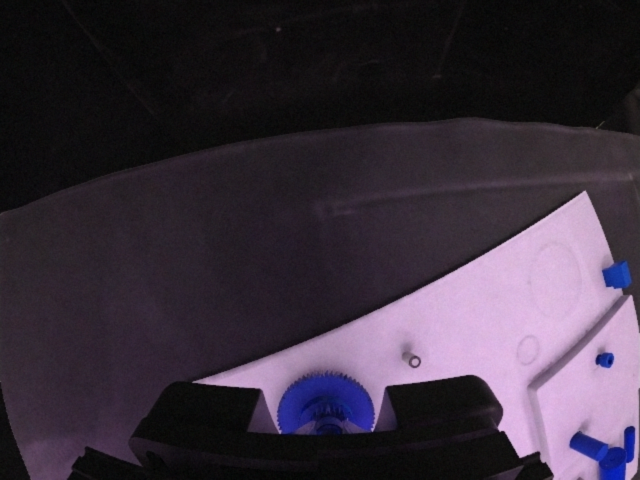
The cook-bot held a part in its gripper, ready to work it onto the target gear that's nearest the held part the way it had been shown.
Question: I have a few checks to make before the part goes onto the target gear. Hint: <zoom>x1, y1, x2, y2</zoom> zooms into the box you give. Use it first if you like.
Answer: <zoom>290, 370, 390, 470</zoom>
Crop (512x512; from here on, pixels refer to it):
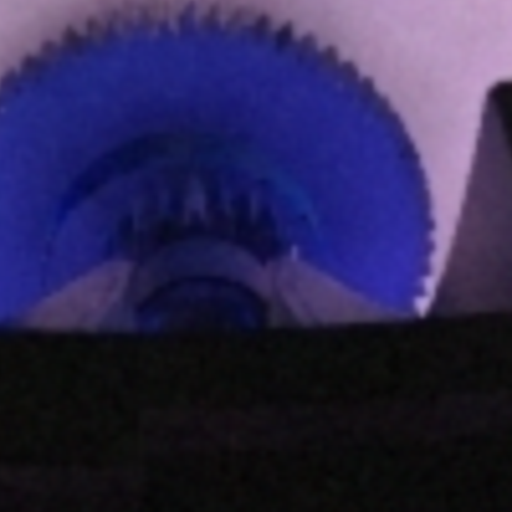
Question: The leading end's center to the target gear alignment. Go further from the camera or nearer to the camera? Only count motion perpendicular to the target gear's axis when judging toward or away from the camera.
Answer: Further
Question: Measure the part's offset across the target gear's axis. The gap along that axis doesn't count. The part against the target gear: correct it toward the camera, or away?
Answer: away
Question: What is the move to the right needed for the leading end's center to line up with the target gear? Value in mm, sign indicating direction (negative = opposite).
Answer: -2
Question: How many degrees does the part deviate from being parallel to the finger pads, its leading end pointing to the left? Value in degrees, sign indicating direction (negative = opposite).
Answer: +1
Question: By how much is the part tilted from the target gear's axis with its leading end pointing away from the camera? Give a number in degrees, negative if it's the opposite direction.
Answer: -1
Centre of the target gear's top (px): [184, 285]
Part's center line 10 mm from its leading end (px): [200, 297]
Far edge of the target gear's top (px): [185, 404]
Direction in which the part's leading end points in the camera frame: [0.01, 0.18, 0.98]
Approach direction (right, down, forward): [0.02, 0.20, 0.98]
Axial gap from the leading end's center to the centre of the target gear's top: 2 mm
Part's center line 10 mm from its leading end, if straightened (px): [199, 295]
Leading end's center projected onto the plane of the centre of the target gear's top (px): [198, 256]
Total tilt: 2 deg
